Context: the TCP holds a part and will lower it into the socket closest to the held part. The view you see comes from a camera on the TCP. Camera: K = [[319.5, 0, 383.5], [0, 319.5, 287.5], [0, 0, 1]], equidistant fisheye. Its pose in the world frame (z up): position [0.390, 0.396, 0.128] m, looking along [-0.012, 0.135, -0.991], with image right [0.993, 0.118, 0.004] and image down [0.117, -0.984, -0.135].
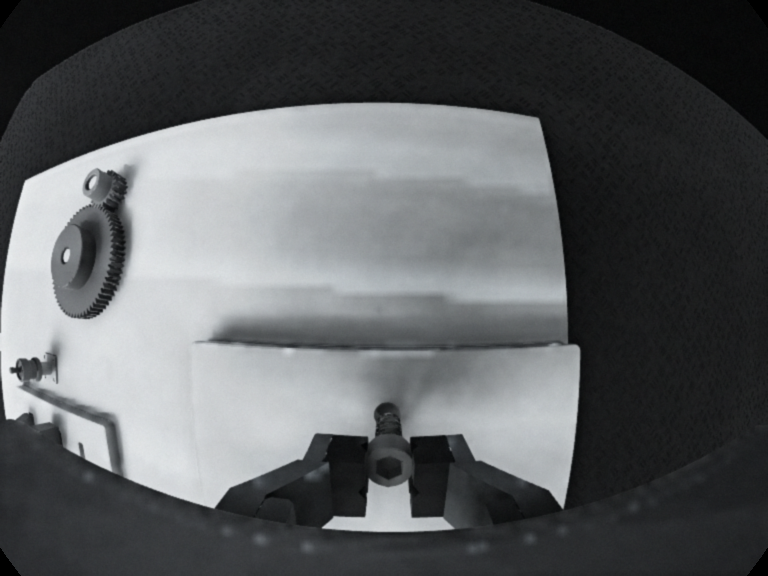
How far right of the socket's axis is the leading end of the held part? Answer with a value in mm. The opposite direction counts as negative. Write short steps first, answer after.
Leading end at (388, 423), socket at (387, 415)
Gap along the axis ≈ 2.4 mm
Pushed straight in, it lands at (388, 421)
Its miss has a component of 0.7 px right
Scale that way ≈ 2.92 px/mm
Offset = 0.7 / 2.92 = 0.2 mm
=> 0.2
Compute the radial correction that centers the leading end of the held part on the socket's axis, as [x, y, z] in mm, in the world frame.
[-0.6, 2.2, 0.0]
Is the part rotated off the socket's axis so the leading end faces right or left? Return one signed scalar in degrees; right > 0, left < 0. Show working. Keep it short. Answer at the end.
Leading end at (388, 423)
20 mm back along its center line: (388, 452)
If it were straight, that would be at (389, 442)
The difference has a component of 1.6 px left
At about 3.62 px/mm, that's 1.6 / 3.62 = 0.4 mm
Its back end leans asin(0.4 / 20) = 1° that way, so its leading end points right
=> 1
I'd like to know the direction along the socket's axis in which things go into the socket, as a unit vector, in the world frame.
[0.00, 0.00, -1.00]
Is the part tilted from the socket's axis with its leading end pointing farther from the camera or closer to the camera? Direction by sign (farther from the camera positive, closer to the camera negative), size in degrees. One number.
-9
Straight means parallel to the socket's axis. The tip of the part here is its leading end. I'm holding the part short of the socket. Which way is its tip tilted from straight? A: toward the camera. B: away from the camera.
A
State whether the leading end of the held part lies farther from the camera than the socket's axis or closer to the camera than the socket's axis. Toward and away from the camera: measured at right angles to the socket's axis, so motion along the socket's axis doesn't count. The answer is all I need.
farther
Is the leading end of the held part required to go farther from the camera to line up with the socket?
no
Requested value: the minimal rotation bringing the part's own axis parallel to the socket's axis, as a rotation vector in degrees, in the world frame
[-9, 0, 0]
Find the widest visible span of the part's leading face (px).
25 px
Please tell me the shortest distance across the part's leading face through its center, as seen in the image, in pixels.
22 px
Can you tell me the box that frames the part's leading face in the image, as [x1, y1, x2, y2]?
[376, 411, 401, 433]
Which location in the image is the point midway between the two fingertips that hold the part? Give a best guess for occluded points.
(388, 454)
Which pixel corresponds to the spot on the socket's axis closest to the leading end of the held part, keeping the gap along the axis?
(387, 416)
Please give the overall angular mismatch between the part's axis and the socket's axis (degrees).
9°
